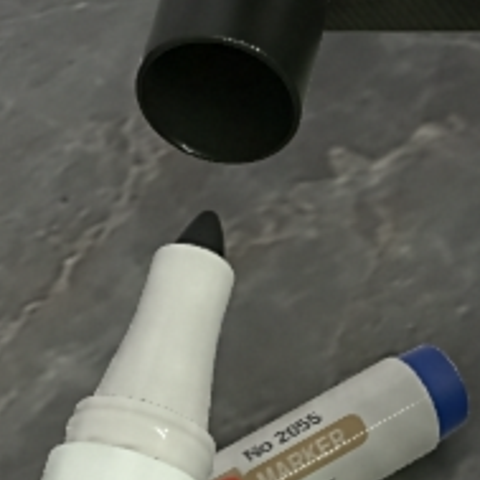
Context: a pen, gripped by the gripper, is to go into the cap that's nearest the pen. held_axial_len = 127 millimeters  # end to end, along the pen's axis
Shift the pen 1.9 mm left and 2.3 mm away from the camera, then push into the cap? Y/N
No. That move goes the wrong way. Tilt the pen's tail end 9° toward the camera, pivoting on its leading end. Shift the pen 1.9 mm left and 2.3 mm toward the camera. Then slide it straight in.
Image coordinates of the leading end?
(211, 211)
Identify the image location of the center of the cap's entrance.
(217, 104)
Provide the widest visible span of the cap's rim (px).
149
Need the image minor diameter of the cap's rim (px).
107
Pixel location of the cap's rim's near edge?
(231, 49)
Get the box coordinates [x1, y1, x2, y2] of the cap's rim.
[145, 44, 290, 158]
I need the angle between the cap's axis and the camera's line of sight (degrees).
49
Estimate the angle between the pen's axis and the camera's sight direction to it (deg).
62
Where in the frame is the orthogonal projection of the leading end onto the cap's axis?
(194, 187)
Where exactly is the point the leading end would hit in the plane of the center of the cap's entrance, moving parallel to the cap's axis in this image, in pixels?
(233, 129)
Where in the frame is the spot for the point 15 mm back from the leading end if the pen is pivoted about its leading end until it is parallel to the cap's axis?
(169, 367)
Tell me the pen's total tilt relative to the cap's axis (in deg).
9
